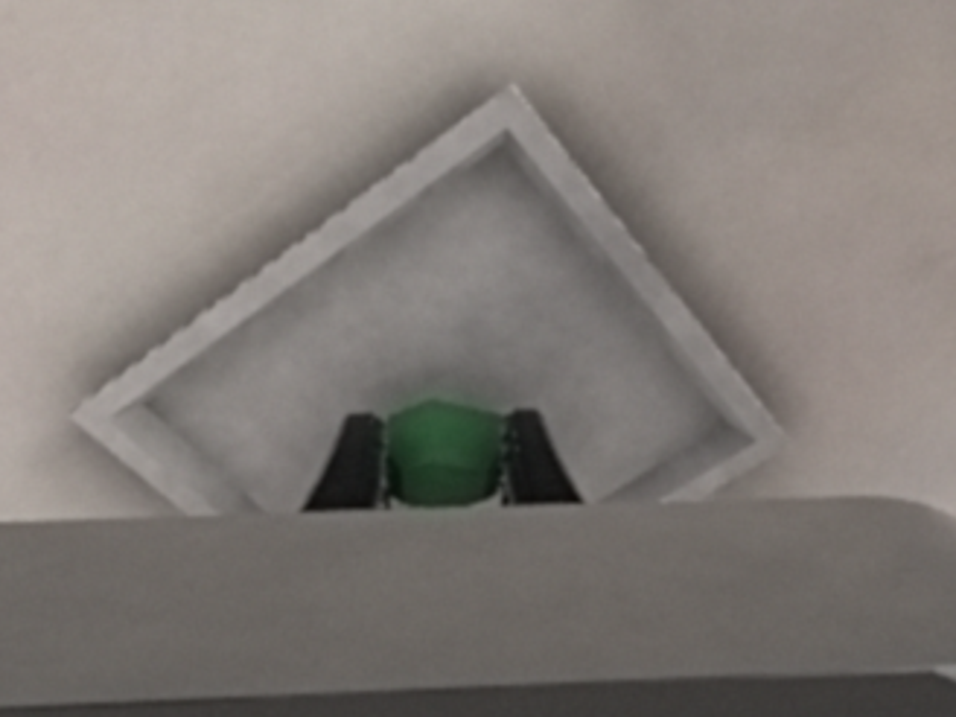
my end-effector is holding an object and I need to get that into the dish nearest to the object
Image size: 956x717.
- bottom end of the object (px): (442, 431)
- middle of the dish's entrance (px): (442, 430)
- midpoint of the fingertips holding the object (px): (445, 460)
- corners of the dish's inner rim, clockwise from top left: (109, 419), (506, 129), (755, 441), (394, 659)
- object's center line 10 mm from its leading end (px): (442, 474)
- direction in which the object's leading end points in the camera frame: [-0.09, -0.67, 0.74]
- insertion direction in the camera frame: [-0.09, -0.60, 0.79]
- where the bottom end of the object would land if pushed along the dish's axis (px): (443, 414)
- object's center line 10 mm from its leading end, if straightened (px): (442, 470)
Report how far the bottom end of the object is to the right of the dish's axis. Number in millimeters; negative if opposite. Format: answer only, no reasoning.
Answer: 0
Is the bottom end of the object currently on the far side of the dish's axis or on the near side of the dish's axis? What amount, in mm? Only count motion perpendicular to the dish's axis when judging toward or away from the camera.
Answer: 3 mm to the near side
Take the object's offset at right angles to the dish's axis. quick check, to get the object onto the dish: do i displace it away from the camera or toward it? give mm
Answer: away from the camera, 3 mm
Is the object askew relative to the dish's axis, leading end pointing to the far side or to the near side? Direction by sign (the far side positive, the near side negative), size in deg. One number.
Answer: -4.6
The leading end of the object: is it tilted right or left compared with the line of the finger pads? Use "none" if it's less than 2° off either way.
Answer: none
